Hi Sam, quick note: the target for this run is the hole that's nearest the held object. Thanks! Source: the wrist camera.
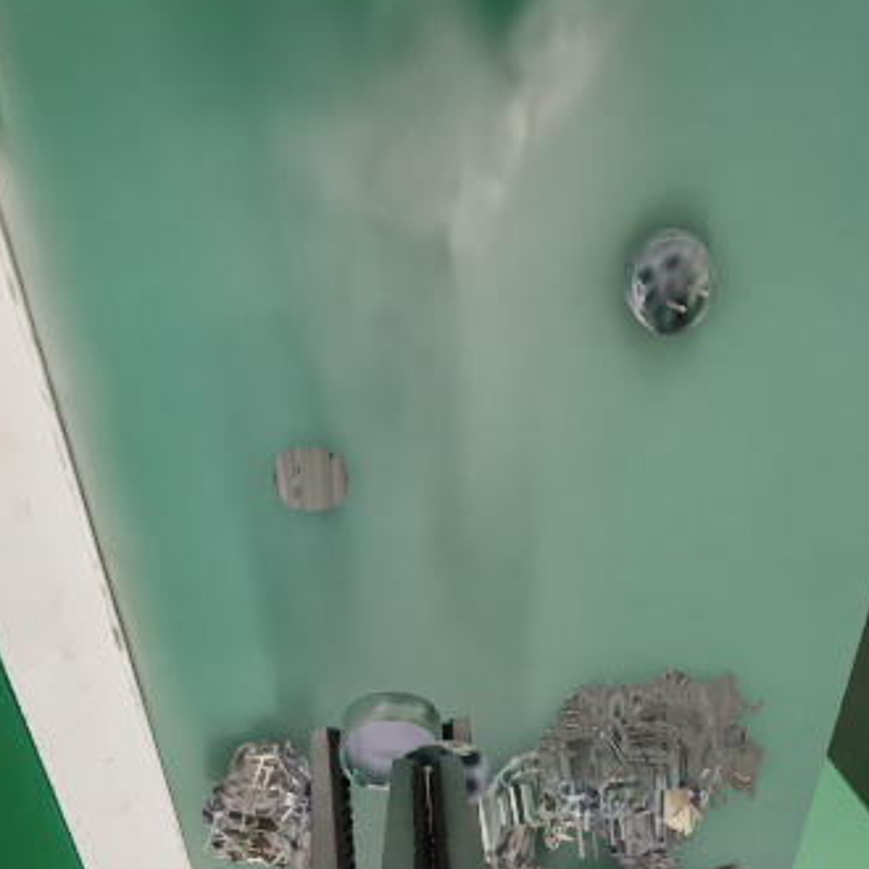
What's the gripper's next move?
Move the held object 12.9 mm left and 2.0 mm towards the camera. Then push it straight in.
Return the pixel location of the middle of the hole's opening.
(391, 755)
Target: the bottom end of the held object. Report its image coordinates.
(443, 774)
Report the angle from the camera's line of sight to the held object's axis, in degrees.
35°
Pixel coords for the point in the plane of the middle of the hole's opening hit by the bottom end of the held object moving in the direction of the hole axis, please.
(442, 758)
